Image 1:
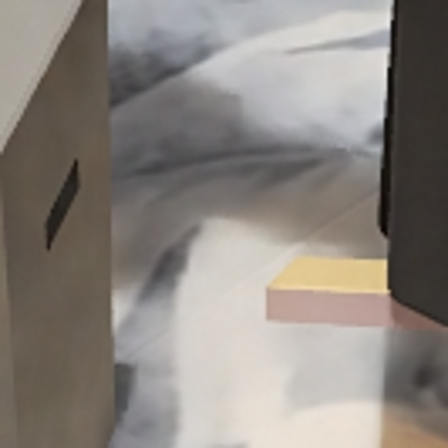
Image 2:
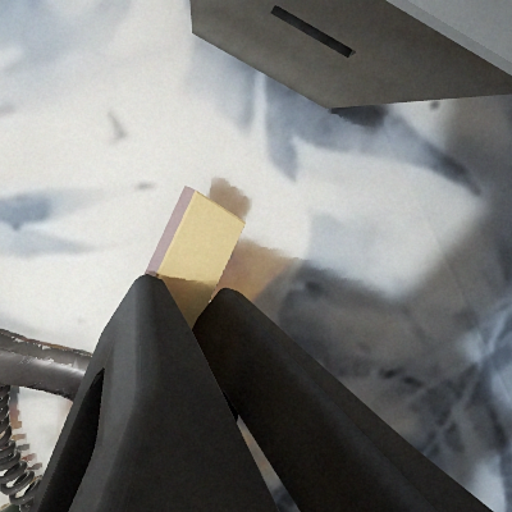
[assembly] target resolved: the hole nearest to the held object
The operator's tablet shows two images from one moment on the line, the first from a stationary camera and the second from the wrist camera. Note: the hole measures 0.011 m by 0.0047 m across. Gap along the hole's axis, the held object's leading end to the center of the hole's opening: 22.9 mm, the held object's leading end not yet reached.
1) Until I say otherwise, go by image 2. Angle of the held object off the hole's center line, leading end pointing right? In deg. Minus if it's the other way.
-4
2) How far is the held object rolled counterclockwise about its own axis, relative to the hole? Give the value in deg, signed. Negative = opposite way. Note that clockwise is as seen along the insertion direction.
-24
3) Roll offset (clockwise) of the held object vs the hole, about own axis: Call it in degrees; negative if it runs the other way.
24
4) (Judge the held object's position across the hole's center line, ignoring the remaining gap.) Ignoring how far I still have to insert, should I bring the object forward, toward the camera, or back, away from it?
I should bring it forward.
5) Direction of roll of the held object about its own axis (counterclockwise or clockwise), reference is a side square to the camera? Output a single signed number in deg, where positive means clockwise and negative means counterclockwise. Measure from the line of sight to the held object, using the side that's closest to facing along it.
30
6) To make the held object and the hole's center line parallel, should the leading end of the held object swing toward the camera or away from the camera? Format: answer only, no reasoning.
Toward
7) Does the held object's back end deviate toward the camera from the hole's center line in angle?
Yes
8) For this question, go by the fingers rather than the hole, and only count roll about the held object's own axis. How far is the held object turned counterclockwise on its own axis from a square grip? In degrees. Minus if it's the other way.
-9
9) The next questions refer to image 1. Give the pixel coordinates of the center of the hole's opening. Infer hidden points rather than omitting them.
(62, 204)
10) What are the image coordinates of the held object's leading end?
(275, 287)
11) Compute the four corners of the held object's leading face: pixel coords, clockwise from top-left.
(285, 254), (286, 289), (265, 321), (264, 284)
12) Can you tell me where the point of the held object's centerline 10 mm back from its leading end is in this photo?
(368, 291)
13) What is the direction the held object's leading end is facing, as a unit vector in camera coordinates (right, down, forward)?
[-0.99, -0.04, 0.10]
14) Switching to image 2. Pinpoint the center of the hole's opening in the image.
(313, 32)
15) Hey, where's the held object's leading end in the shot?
(218, 201)
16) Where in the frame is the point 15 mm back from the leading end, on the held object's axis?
(175, 293)
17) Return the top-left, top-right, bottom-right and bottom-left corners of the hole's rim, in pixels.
(275, 4), (359, 53), (347, 58), (269, 12)
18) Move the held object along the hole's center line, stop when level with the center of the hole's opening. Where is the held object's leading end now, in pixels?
(305, 42)
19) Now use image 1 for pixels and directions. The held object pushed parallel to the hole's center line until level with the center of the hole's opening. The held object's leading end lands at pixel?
(65, 246)
